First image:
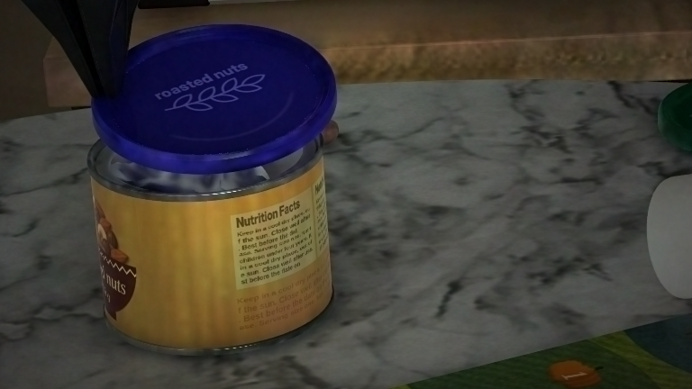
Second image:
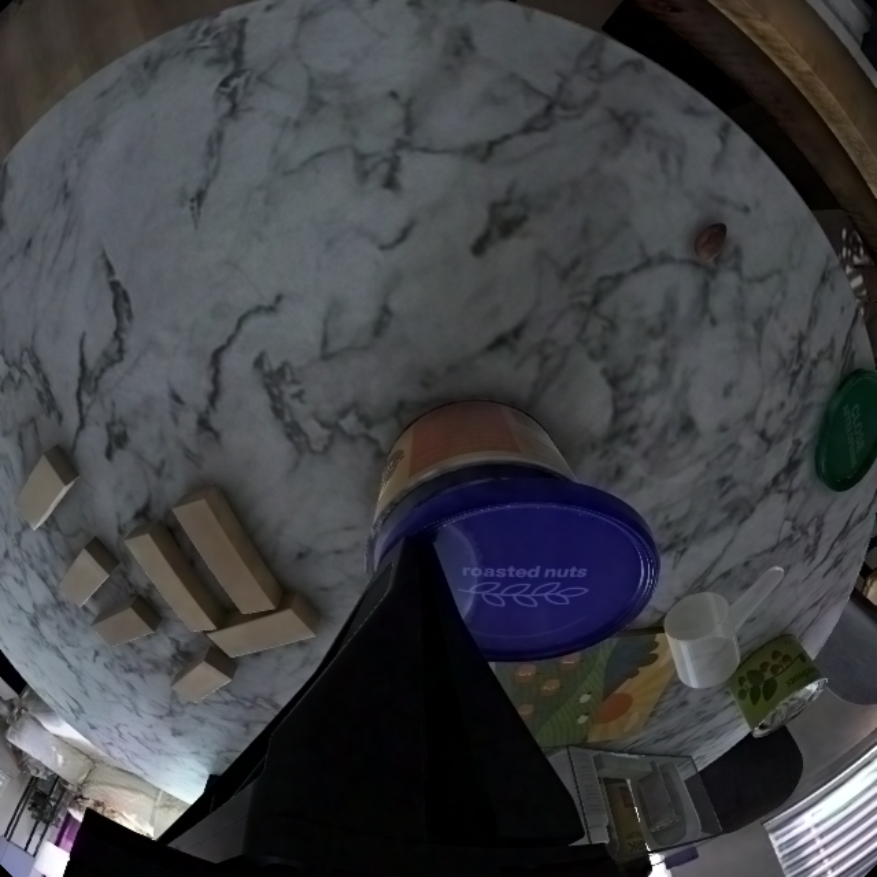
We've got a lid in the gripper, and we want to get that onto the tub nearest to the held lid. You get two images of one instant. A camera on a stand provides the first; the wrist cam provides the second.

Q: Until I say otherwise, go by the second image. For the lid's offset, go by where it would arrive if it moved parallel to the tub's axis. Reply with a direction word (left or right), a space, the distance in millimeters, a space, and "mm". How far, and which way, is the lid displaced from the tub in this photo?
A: right 9 mm

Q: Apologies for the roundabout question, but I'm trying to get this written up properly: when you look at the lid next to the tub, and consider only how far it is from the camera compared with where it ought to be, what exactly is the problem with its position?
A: It's too close to the camera

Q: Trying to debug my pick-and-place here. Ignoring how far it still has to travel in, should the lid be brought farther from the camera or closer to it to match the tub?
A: Farther

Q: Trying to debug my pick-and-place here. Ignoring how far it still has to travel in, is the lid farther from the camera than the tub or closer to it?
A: Closer

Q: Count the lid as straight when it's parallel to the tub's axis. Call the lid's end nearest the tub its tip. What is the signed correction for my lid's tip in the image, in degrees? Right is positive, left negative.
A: -8.3°

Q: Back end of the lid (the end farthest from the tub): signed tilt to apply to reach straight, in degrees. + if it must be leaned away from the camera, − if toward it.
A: -10.2°

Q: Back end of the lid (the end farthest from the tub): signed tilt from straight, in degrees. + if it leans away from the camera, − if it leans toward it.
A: 10.2°
